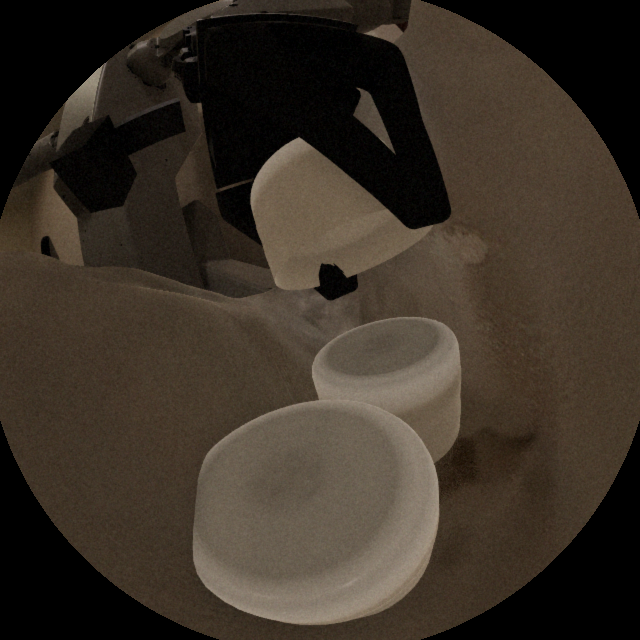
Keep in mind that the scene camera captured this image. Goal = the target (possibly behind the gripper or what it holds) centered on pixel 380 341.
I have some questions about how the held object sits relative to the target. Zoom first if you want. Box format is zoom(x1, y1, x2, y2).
zoom(130, 30, 510, 410)
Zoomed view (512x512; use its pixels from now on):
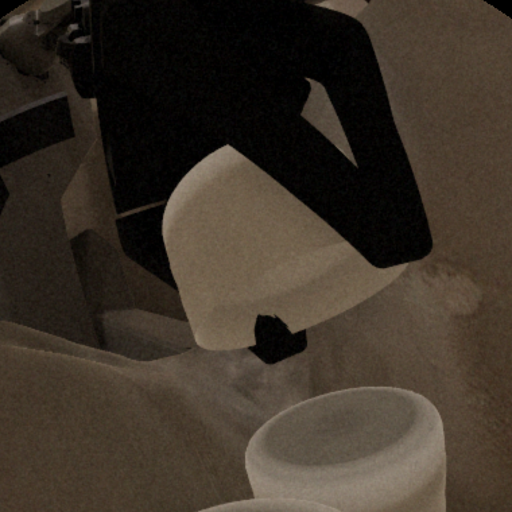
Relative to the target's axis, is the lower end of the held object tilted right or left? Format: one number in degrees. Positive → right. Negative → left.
+8
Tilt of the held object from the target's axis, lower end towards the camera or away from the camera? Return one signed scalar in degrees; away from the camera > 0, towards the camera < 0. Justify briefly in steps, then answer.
If it were straight, the held object would be seen about 88° from end-on
It's seen about 105° from end-on
Its upper end leans 105 - 88 = 17° away from the camera, so its lower end points towards the camera
Answer: -17
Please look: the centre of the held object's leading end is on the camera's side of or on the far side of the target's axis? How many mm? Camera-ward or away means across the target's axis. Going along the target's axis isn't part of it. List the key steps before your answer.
Lower end at x=307, y=303, target at x=337, y=419
Gap along the axis ≈ 30.1 mm
Pushed straight on, it lands at x=337, y=421
Its miss has a component of 1.3 px towards the camera
Scale that way ≈ 1.58 px/mm
Offset = 1.3 / 1.58 = 0.8 mm
Answer: Camera's side, 0.8 mm
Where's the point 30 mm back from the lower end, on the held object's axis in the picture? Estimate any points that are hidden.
x=259, y=206
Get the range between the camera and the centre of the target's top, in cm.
8.1 cm
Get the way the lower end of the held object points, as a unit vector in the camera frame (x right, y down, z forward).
[0.36, 0.93, -0.07]
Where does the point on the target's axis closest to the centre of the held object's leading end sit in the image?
x=307, y=303
